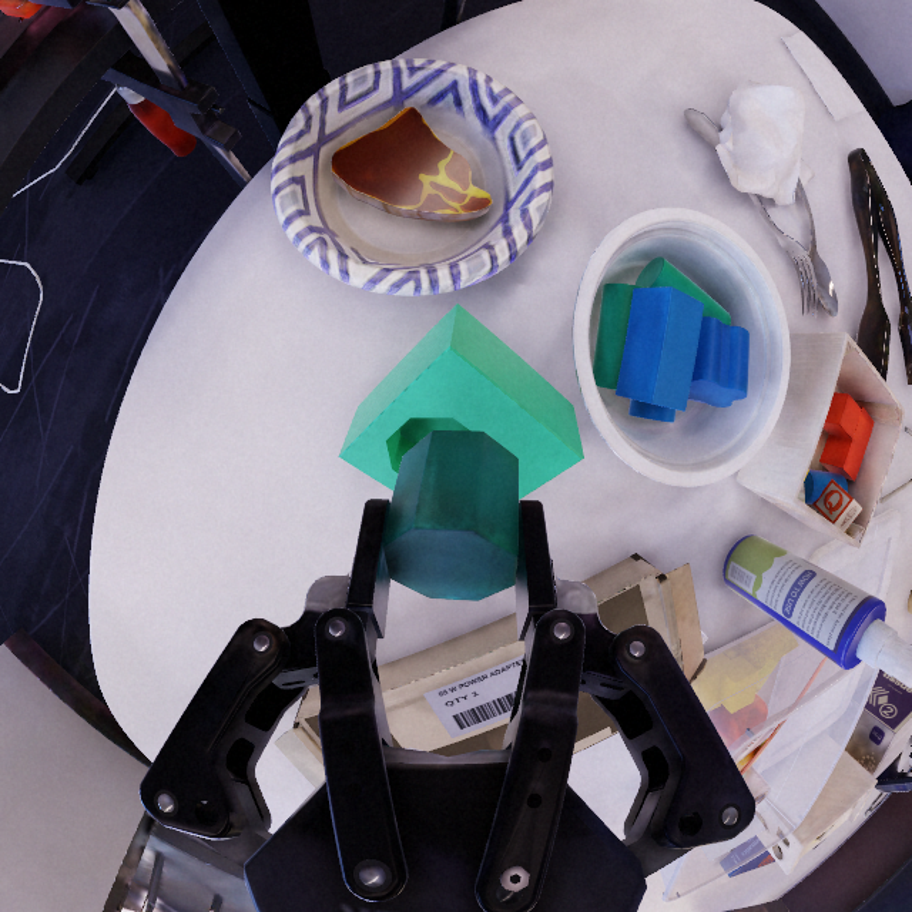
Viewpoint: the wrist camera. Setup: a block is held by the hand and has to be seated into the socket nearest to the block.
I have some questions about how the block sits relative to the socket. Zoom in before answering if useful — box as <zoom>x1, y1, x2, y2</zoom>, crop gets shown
<zoom>330, 260, 740, 670</zoom>
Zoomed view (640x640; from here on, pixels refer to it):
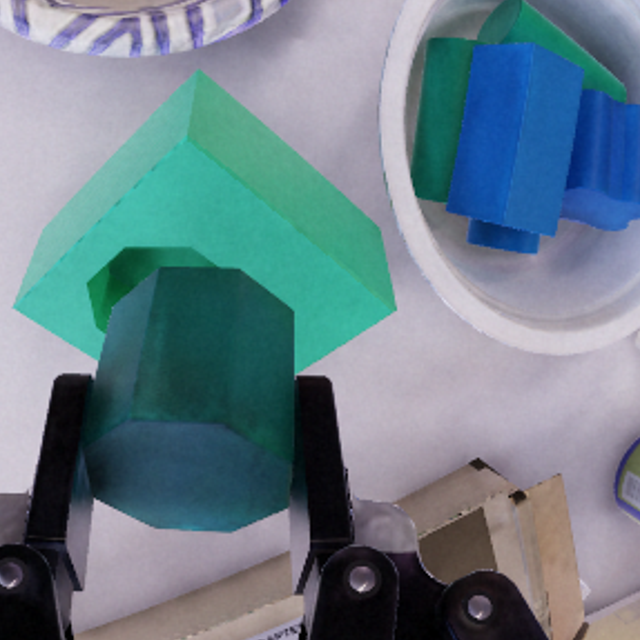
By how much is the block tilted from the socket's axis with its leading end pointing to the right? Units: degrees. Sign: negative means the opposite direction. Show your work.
Leading end at [204, 333]
30 mm back along its center line: [190, 444]
If it were straight, that would be at [194, 443]
The difference has a component of 3.5 px to the left
At about 5.22 px/mm, that's 3.5 / 5.22 = 0.7 mm
Its back end leans asin(0.7 / 30) = 1° that way, so its leading end points to the right
Answer: 1
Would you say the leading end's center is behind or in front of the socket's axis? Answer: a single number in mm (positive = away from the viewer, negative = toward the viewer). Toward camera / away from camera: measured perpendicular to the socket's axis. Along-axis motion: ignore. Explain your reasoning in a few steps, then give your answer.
Leading end at [204, 333], socket at [165, 306]
Gap along the axis ≈ 27.4 mm
Pushed straight in, it lands at [211, 255]
Its miss has a component of 56.8 px toward the viewer
Scale that way ≈ 2.89 px/mm
Offset = 56.8 / 2.89 = 19.7 mm
Answer: -19.7
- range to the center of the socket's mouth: 18.7 cm
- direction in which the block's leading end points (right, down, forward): [0.10, -0.69, 0.72]
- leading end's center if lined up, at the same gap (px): [153, 384]
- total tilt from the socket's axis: 2°
